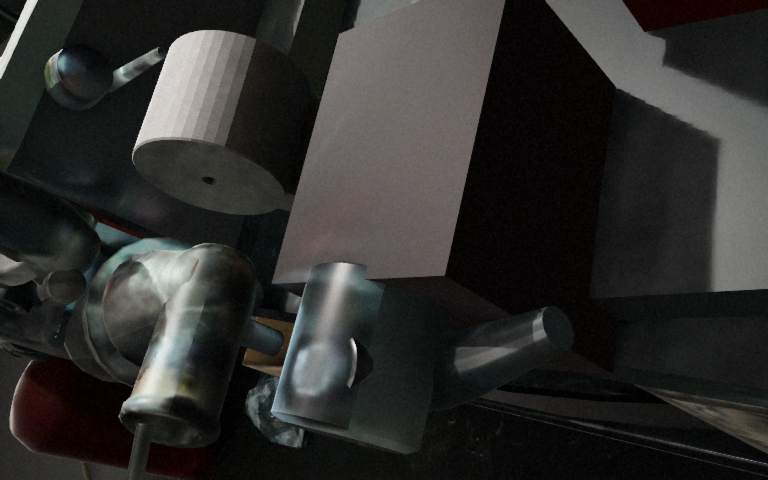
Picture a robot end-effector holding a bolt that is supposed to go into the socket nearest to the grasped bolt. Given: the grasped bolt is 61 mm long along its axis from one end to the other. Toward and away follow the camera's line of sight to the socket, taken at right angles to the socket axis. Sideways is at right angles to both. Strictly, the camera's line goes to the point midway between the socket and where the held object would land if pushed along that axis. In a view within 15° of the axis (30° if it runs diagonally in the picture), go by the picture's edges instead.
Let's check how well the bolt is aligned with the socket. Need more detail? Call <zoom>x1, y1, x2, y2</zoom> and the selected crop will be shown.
<zoom>0, 70, 410, 480</zoom>
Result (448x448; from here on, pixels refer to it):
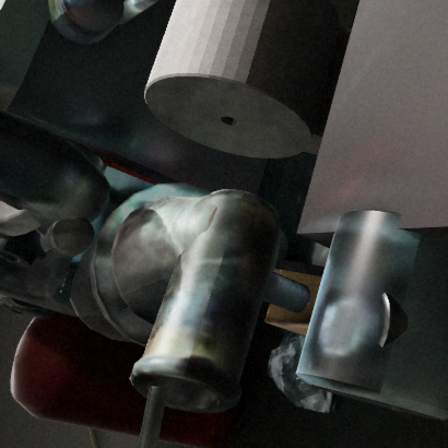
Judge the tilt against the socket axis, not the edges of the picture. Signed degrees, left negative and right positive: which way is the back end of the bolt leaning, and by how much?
+5°
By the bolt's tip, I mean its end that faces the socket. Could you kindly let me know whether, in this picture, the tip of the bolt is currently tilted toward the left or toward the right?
The tip is tilted toward the left.
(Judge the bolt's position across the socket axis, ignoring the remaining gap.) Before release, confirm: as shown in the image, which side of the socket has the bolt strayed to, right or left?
Right
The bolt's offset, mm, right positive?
1.8 mm
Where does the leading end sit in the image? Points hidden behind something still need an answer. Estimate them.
(159,386)
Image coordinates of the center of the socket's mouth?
(229,121)
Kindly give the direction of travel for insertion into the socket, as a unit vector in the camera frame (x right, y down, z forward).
[0.16, -0.91, 0.39]
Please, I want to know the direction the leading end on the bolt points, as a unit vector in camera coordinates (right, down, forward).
[0.08, -0.94, 0.33]
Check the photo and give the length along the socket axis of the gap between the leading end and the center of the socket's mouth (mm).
71.7
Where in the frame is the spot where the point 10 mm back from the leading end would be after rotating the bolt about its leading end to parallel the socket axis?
(146,430)
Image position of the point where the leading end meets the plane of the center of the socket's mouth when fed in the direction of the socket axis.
(236,122)
